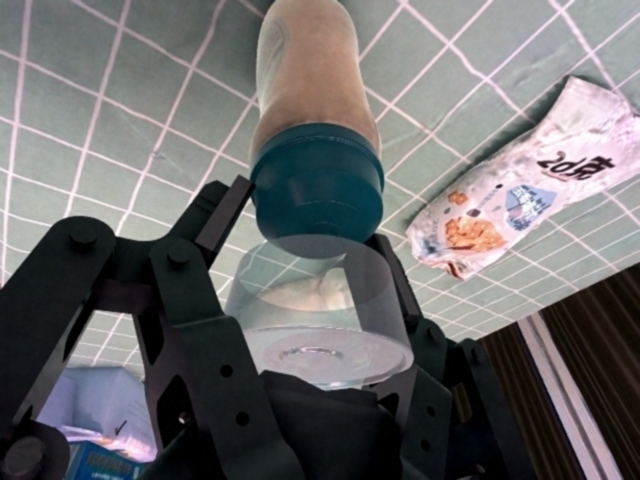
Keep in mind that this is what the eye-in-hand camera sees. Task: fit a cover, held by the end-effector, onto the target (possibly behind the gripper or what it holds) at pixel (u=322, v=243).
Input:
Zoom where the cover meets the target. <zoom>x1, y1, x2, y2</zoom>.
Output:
<zoom>200, 210, 420, 430</zoom>
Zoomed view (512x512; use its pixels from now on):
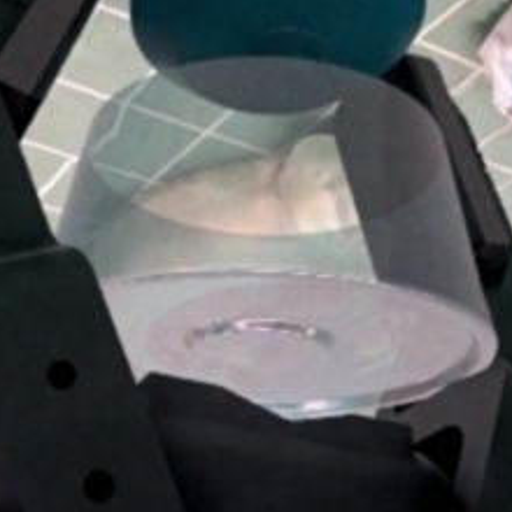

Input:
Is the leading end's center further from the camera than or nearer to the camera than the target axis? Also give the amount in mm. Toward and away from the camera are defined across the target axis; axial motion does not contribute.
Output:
further, 5 mm

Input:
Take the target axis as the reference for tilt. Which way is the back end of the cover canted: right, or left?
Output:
It's canted left.

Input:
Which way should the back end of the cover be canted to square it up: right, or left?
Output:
It should be canted right.

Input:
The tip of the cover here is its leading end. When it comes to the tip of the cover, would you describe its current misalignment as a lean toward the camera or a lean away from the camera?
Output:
Toward

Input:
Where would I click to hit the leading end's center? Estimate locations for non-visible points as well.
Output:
(265,160)

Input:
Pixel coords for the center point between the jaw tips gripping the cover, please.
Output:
(243,26)

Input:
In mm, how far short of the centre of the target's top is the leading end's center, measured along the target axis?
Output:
10 mm

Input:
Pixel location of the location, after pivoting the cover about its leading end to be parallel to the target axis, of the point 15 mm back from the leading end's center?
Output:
(272,263)

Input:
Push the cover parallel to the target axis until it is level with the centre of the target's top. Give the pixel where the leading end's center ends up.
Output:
(261,103)
